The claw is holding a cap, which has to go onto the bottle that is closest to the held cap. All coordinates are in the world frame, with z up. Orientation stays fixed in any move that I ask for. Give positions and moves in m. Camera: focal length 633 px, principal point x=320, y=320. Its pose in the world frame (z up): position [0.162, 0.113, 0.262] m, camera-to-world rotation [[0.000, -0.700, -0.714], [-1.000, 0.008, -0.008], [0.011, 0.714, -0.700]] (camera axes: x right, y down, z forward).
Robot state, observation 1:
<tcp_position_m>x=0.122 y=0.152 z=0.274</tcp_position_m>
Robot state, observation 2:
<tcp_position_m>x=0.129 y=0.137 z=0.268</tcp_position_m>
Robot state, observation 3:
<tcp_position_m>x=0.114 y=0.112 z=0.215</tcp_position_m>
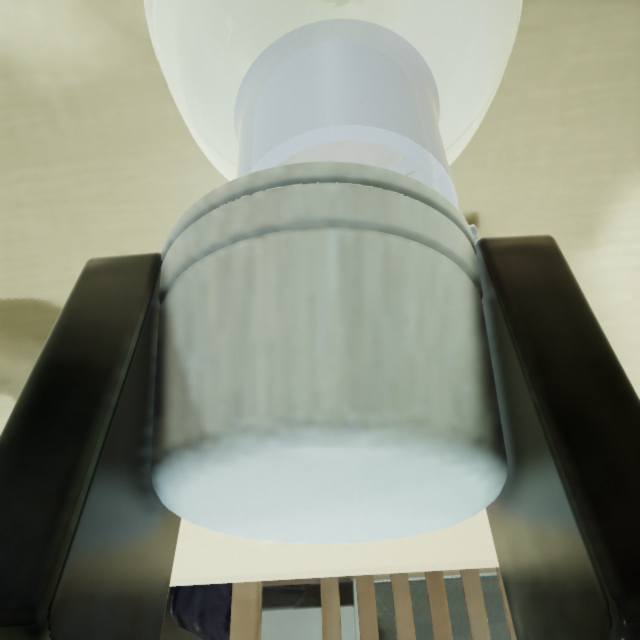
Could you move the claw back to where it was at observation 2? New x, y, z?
x=0.129 y=0.137 z=0.268
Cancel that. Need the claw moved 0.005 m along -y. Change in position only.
x=0.000 y=-0.005 z=0.000
